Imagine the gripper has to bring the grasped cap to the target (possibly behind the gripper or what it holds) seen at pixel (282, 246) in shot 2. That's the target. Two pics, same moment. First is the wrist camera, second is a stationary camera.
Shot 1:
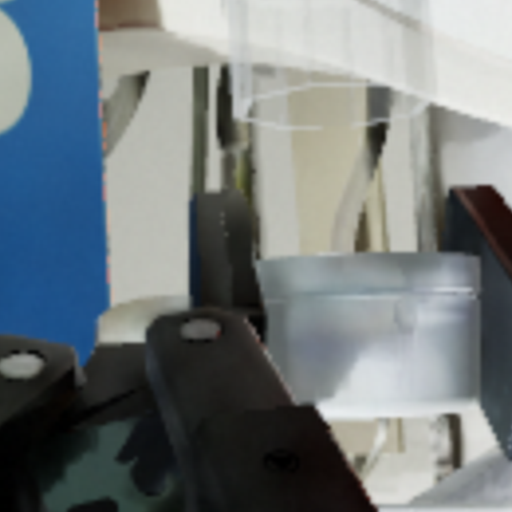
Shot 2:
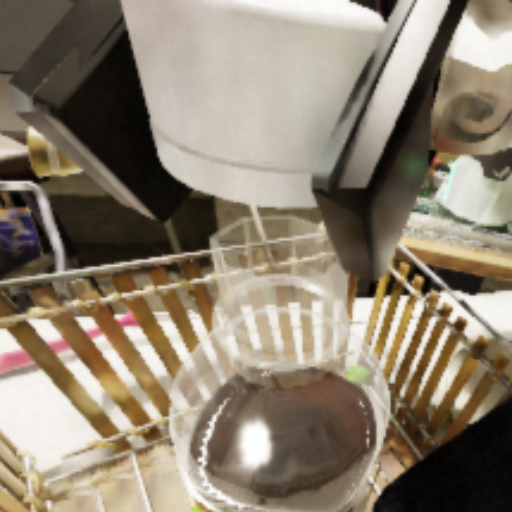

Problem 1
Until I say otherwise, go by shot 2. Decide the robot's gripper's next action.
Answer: Move the grasped cap 6.9 mm away from the camera. Then guide it straight on.
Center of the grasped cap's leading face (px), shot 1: (360, 262)
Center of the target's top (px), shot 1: (333, 107)
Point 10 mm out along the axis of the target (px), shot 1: (338, 185)
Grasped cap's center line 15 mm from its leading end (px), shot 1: (362, 378)
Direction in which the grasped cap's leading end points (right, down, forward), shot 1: [-0.01, -0.99, 0.17]
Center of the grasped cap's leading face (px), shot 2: (276, 159)
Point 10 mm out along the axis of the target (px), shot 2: (279, 197)
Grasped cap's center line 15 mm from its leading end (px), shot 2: (265, 35)
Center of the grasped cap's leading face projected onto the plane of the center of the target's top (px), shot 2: (282, 265)
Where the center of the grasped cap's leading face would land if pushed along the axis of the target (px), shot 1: (351, 117)
